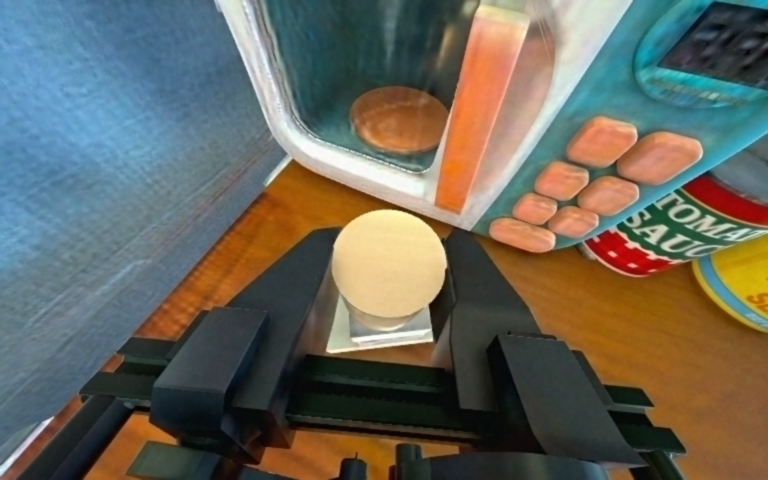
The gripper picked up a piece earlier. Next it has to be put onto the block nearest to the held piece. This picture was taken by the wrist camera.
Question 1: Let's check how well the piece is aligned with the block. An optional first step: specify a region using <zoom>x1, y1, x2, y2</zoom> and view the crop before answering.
<zoom>320, 220, 470, 370</zoom>
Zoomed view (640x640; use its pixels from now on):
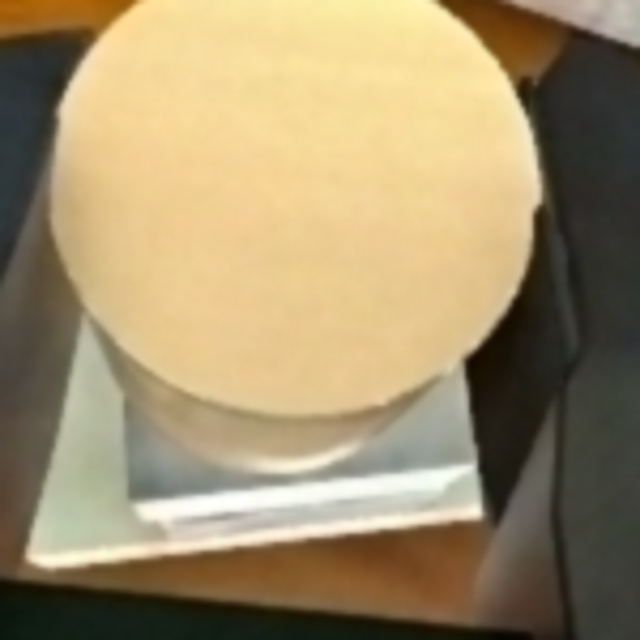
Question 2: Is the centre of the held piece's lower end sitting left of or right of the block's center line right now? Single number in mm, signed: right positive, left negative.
-2.0
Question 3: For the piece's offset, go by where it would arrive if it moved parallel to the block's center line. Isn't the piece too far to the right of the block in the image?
No
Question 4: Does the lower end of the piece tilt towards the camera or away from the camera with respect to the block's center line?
away
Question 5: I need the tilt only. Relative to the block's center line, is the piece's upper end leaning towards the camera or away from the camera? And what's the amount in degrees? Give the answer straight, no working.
towards, 2 deg
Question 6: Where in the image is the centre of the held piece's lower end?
(269, 291)
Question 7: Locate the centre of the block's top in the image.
(287, 315)
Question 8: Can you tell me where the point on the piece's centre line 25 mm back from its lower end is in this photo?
(290, 189)
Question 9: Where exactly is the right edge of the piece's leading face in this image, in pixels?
(438, 328)
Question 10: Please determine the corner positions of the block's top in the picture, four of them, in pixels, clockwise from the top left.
(112, 180), (422, 156), (483, 466), (125, 506)
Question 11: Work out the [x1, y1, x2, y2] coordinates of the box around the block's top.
[112, 156, 483, 506]
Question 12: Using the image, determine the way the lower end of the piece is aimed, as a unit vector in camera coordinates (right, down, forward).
[-0.06, 0.44, 0.90]
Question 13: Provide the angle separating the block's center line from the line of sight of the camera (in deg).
16 deg
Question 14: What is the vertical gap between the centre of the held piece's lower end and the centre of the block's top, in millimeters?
7.3 mm
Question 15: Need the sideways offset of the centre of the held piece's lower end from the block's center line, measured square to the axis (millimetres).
2.1 mm
